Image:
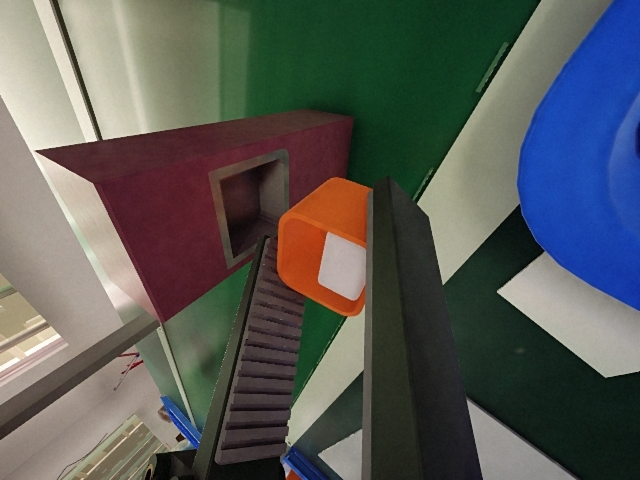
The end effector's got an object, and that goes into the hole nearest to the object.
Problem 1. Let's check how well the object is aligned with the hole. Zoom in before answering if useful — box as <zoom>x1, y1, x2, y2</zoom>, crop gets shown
<zoom>150, 50, 400, 300</zoom>
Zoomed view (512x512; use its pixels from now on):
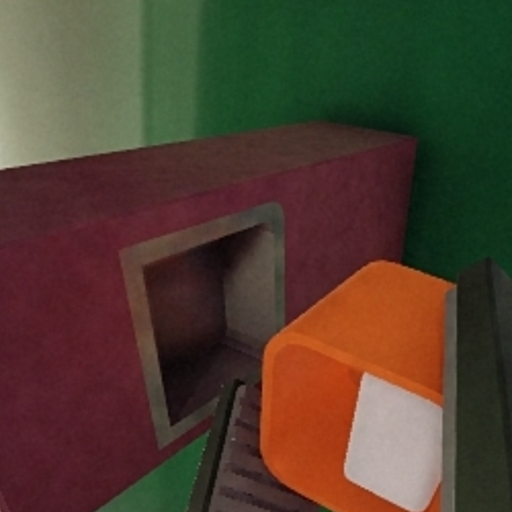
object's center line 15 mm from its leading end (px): [385, 389]
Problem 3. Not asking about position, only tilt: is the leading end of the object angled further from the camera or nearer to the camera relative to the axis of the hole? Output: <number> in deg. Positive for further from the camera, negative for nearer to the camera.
-7
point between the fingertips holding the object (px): [372, 375]
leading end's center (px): [312, 357]
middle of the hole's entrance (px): [223, 321]
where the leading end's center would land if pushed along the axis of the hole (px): [222, 321]
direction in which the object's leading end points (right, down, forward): [-0.87, -0.39, 0.28]
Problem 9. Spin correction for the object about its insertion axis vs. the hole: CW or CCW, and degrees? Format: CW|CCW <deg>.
CW 2
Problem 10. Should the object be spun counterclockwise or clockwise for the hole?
Clockwise
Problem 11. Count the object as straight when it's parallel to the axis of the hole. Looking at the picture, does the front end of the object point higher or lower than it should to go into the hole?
higher
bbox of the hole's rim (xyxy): [141, 219, 276, 427]
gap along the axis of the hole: 22.4 mm
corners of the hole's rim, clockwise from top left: [141, 265], [273, 219], [276, 357], [170, 427]
